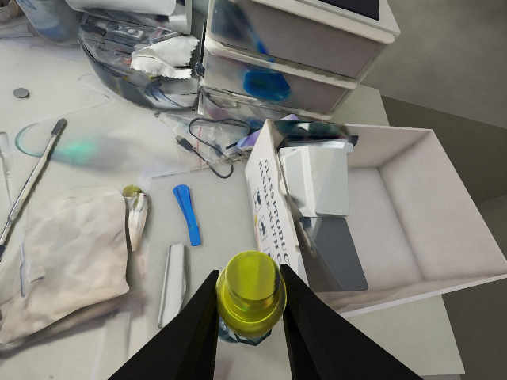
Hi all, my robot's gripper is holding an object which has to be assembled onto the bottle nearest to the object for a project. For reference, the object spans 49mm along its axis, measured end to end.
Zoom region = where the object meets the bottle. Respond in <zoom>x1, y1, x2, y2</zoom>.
<zoom>180, 180, 380, 380</zoom>
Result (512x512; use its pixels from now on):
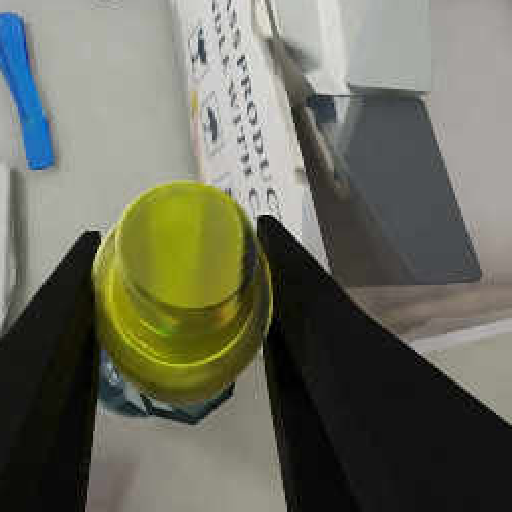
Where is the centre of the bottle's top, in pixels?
(185, 355)
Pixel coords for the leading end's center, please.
(178, 313)
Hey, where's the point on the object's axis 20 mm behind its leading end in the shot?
(181, 292)
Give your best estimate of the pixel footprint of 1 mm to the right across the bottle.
4.9
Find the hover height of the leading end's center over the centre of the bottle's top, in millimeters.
11
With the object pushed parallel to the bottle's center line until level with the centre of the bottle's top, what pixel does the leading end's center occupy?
(164, 313)
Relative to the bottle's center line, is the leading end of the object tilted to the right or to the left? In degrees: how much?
13° right
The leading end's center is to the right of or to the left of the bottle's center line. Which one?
Left
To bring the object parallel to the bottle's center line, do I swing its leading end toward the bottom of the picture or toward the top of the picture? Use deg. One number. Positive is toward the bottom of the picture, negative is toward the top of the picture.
-9
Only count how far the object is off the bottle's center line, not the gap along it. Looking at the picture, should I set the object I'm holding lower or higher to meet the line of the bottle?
lower
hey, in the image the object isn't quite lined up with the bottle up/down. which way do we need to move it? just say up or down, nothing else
down
